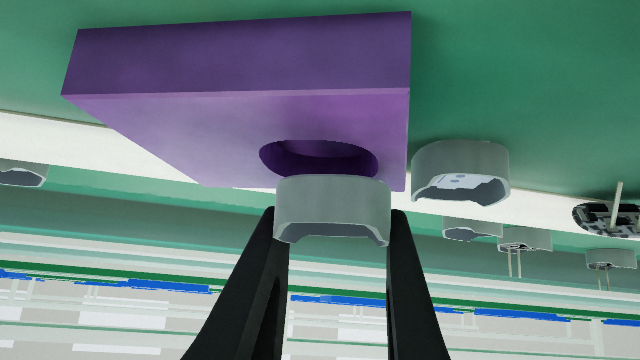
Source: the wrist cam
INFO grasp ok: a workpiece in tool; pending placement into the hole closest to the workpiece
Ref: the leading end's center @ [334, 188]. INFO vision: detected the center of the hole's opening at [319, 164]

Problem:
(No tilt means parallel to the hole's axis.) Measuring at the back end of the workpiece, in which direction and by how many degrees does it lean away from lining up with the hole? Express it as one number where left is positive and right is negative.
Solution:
-2°
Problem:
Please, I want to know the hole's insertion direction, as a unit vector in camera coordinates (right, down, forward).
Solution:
[0.07, -0.96, 0.28]
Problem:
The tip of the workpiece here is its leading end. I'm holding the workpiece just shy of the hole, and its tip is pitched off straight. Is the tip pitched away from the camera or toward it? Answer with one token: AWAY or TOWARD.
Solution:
TOWARD
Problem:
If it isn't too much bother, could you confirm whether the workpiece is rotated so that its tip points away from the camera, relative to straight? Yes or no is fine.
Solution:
No
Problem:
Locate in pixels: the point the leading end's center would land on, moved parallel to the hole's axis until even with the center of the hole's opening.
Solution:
[336, 168]
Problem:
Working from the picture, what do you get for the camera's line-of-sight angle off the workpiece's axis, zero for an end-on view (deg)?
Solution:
78
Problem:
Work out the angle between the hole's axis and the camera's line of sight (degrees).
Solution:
72
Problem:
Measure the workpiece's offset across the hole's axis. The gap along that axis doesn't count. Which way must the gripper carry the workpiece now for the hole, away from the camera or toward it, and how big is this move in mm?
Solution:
Toward the camera, 1.8 mm.
